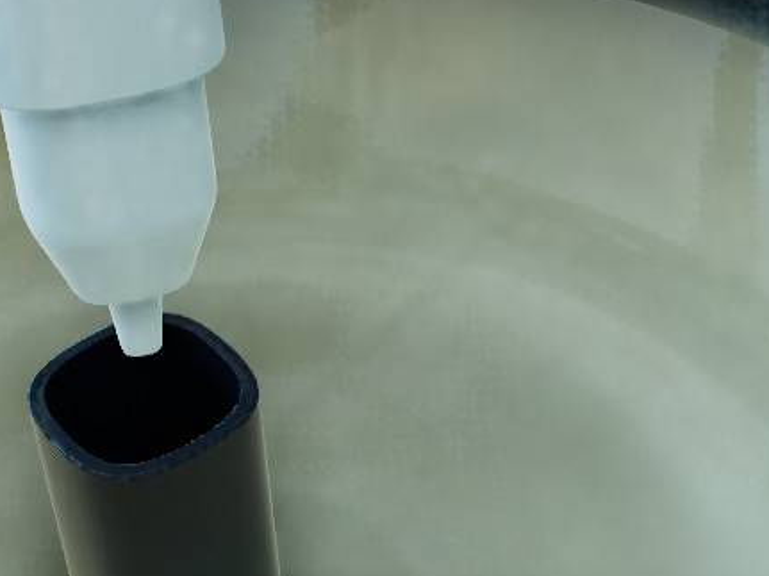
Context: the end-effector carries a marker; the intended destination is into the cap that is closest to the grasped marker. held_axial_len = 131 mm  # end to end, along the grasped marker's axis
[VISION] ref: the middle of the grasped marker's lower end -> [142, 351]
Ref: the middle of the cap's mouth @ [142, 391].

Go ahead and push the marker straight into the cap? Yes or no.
No. Swing the marker's back end 12° toward the camera, pivoting on its leading end. Shift the marker 4 mm away from the camera. Then guide it straight in.
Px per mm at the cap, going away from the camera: 8.3
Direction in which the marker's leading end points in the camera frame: [0.11, 0.83, 0.55]
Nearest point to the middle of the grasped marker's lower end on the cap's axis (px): [129, 318]
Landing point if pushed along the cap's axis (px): [154, 425]
